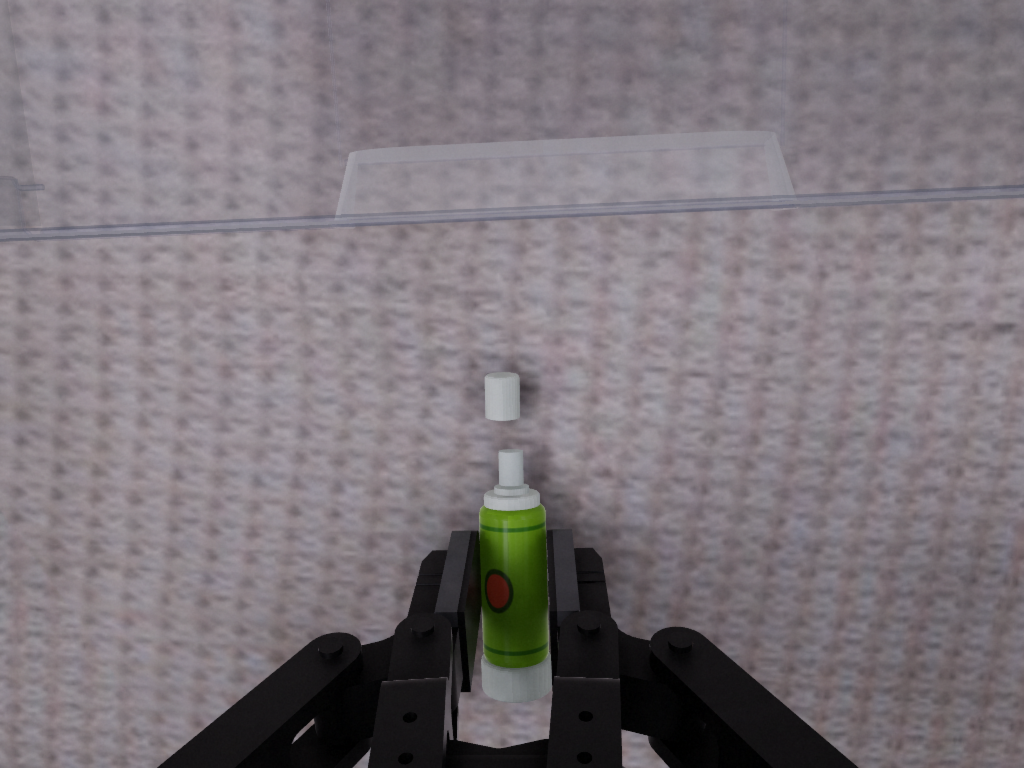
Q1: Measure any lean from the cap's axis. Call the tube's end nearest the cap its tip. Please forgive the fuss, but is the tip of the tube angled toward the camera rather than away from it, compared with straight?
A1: No

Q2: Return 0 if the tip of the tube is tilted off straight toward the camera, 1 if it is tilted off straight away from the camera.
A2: 1

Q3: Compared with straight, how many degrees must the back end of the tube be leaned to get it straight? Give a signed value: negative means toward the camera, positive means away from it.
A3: +7°

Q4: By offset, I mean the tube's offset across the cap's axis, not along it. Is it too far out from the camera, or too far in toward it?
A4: Too far in toward the camera, 4.8 mm.

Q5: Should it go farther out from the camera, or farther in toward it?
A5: Farther out from the camera, 4.8 mm.

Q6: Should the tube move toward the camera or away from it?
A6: away

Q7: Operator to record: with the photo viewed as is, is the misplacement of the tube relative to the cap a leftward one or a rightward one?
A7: Rightward

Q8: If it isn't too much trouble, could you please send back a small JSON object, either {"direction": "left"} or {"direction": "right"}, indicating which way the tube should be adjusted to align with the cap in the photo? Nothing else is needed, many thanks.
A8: {"direction": "left"}
